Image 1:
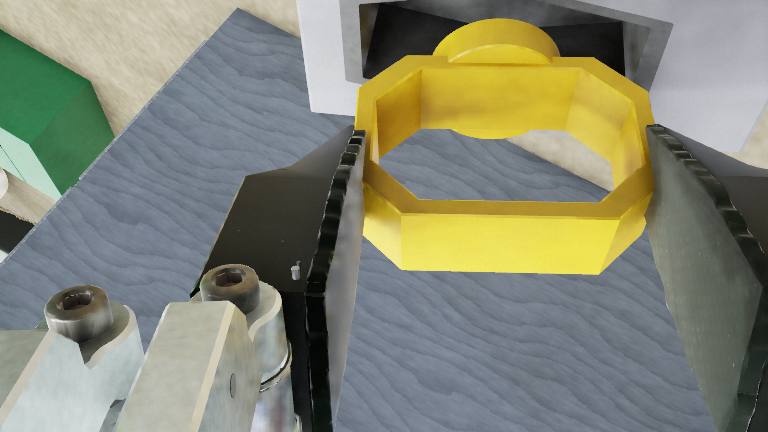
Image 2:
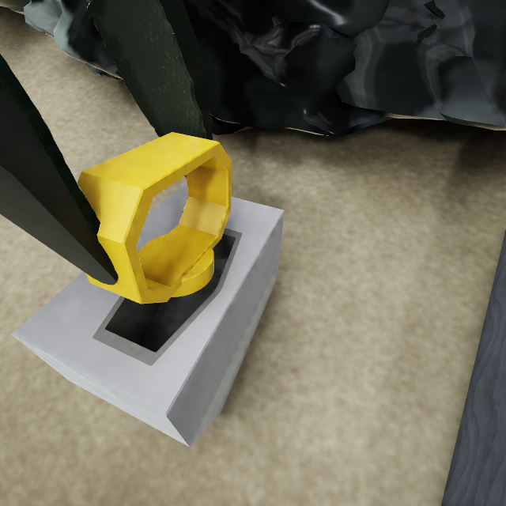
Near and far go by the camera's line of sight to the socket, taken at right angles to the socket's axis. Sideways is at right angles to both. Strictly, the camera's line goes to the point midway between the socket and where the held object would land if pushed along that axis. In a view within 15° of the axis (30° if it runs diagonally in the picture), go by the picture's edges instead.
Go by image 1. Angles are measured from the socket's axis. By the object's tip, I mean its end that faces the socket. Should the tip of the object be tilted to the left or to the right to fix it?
The tip should be tilted to the right.
